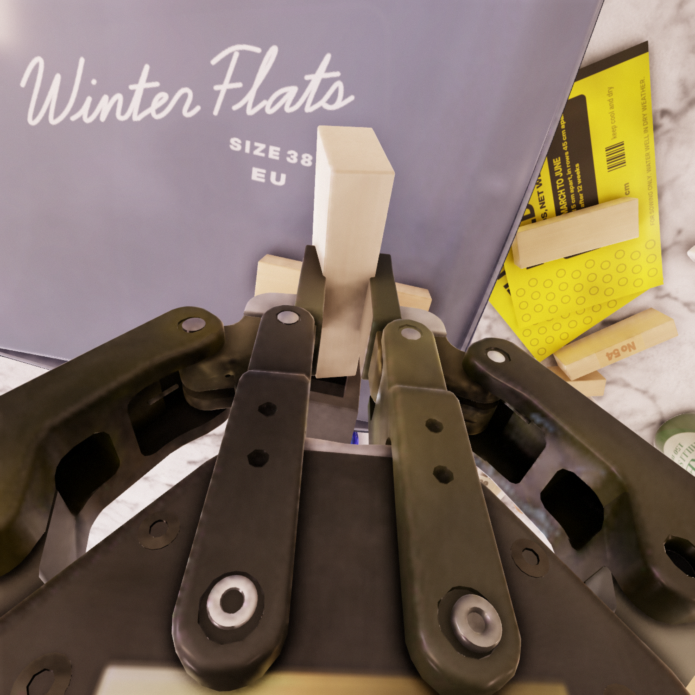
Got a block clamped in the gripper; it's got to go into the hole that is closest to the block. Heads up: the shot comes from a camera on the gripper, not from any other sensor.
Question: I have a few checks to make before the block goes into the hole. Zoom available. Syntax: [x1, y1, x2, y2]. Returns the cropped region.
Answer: [160, 140, 510, 490]
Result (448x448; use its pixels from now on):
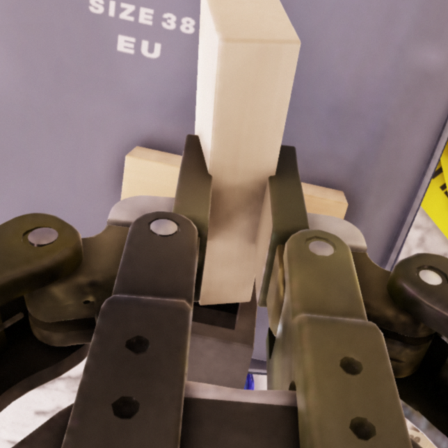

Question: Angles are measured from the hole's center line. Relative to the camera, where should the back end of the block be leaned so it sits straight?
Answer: Away from the camera

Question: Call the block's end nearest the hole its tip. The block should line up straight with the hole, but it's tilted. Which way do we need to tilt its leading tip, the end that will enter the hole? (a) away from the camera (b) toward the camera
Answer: b

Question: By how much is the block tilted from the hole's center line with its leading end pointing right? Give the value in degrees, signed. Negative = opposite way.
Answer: 3

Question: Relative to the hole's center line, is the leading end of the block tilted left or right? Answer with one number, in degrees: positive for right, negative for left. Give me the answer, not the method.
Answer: 3

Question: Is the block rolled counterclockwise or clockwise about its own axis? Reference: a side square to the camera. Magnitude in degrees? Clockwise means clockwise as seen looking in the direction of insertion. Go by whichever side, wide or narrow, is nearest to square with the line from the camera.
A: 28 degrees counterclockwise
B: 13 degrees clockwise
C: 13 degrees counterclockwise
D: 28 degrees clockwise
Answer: C

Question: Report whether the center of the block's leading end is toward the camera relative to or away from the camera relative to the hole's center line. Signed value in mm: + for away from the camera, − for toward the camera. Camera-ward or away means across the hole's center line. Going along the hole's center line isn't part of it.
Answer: 6

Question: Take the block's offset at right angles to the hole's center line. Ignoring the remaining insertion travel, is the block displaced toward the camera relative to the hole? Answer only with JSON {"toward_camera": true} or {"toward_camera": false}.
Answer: {"toward_camera": false}

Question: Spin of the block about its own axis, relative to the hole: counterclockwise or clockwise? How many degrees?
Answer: 17 degrees counterclockwise

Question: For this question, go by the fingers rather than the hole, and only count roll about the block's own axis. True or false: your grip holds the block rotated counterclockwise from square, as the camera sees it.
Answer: True

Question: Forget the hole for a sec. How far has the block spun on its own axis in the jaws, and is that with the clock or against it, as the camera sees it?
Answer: 11 degrees against the clock

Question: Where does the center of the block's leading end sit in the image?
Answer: (218, 270)

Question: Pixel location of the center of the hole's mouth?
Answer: (214, 301)

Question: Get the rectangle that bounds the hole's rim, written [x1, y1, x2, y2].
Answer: [180, 276, 243, 330]

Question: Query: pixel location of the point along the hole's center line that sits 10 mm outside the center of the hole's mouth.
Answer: (220, 271)

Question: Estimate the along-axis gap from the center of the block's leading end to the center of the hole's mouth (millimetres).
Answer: 7

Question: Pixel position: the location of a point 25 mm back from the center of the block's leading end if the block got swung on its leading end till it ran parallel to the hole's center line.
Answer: (234, 190)

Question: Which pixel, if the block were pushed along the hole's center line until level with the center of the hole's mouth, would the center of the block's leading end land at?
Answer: (214, 291)

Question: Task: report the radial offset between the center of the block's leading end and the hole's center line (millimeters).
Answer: 6
